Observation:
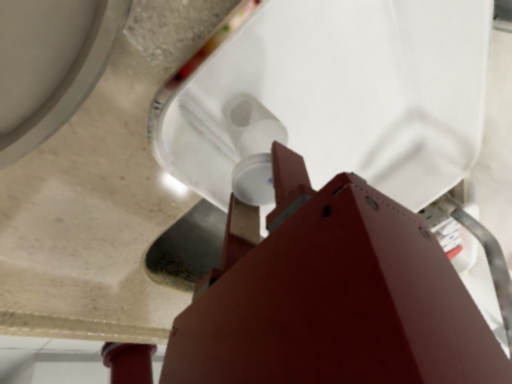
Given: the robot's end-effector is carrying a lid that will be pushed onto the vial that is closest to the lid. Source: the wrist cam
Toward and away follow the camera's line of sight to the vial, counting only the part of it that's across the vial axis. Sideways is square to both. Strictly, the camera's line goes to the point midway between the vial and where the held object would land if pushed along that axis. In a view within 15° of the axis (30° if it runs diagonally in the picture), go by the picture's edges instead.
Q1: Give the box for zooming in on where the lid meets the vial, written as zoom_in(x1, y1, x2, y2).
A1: zoom_in(180, 110, 330, 260)
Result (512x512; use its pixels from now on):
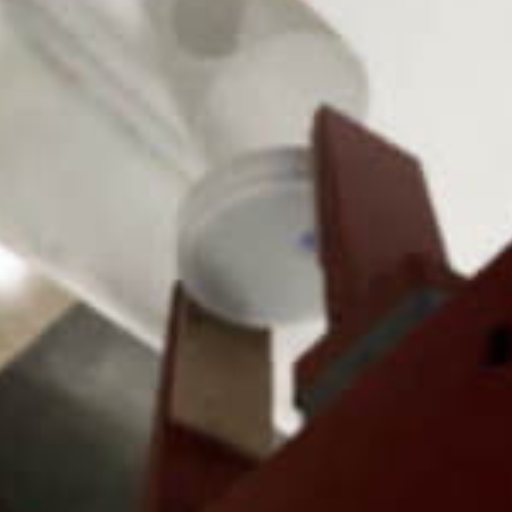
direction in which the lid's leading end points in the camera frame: [-0.08, -0.73, 0.68]
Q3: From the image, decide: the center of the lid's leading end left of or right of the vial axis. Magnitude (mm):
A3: left, 14 mm
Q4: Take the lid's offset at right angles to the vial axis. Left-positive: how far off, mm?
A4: 14 mm
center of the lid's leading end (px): [279, 228]
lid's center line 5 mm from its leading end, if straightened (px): [289, 243]
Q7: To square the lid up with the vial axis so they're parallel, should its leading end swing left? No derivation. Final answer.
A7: yes
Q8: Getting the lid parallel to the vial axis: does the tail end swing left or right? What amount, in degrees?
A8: right, 16°
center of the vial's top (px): [286, 119]
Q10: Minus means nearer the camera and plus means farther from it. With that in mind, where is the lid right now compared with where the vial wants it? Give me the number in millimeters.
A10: +9 mm
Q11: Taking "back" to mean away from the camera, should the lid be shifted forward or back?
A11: forward
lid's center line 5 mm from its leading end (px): [282, 245]
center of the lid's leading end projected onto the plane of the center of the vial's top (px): [250, 181]
